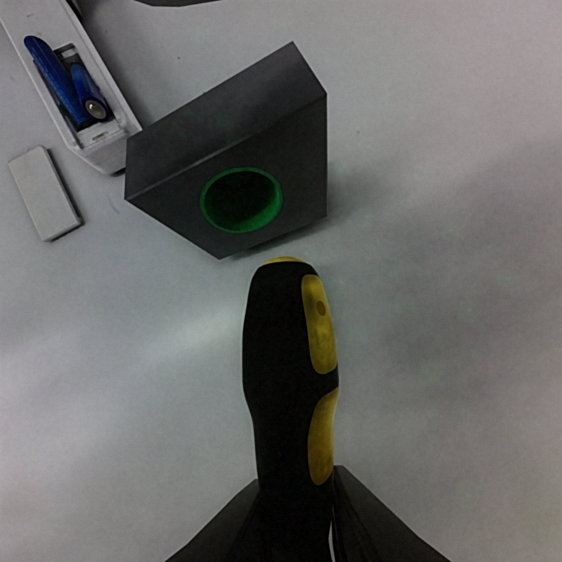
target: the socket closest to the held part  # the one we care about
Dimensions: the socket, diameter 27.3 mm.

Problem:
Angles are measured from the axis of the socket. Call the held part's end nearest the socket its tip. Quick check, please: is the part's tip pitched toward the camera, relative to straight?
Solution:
Yes
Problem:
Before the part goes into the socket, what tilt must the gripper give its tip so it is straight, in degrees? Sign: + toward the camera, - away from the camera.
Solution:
-11.0°
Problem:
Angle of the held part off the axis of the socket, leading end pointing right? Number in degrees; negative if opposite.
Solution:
13.1
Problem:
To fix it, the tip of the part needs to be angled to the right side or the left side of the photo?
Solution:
It needs to be angled to the left side.
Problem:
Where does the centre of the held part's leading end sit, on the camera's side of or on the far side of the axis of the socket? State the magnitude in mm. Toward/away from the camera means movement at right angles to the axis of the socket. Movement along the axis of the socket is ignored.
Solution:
camera's side, 3 mm
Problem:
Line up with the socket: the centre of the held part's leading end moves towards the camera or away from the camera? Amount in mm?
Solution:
away, 3 mm
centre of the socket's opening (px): (244, 206)
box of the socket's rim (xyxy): [203, 171, 279, 230]
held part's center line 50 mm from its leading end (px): (293, 443)
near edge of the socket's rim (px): (231, 172)
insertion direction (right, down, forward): [-0.27, -0.91, 0.33]
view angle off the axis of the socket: 45.5°
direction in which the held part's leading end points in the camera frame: [-0.05, -0.99, 0.15]
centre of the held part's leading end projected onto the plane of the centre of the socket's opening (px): (263, 193)
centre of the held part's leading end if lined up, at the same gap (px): (260, 269)
